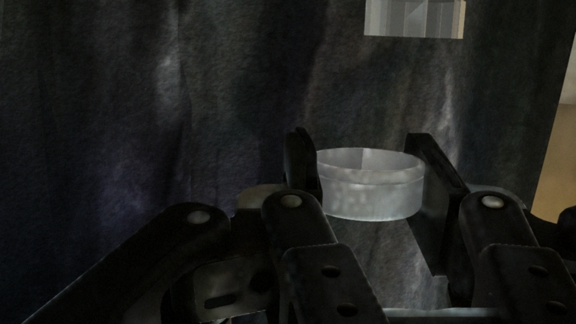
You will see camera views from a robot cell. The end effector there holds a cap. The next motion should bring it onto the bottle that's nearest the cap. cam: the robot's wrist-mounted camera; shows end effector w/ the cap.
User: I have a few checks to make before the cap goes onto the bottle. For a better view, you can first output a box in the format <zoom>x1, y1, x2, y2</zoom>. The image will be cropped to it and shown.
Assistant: <zoom>200, 10, 500, 310</zoom>
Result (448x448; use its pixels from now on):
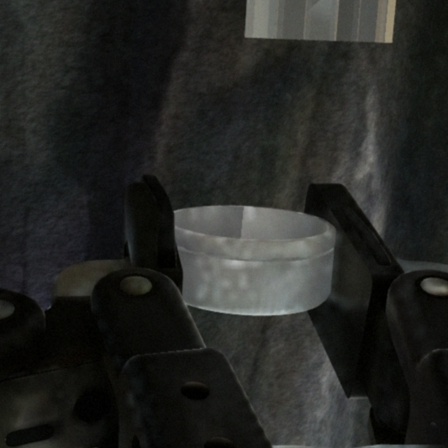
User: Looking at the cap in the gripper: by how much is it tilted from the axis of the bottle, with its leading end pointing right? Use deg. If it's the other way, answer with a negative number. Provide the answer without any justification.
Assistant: 0
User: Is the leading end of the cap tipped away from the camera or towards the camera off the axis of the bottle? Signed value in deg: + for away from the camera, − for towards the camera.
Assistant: -1
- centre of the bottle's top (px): (318, 40)
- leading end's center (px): (248, 221)
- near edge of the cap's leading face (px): (243, 240)
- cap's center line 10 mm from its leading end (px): (244, 279)
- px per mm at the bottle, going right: 6.4
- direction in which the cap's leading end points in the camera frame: [0.03, -0.98, -0.21]
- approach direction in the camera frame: [0.03, -0.98, -0.20]
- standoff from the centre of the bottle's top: 29.8 mm
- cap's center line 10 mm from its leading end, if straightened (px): (244, 280)
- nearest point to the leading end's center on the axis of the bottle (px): (305, 223)
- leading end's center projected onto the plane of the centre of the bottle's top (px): (259, 38)
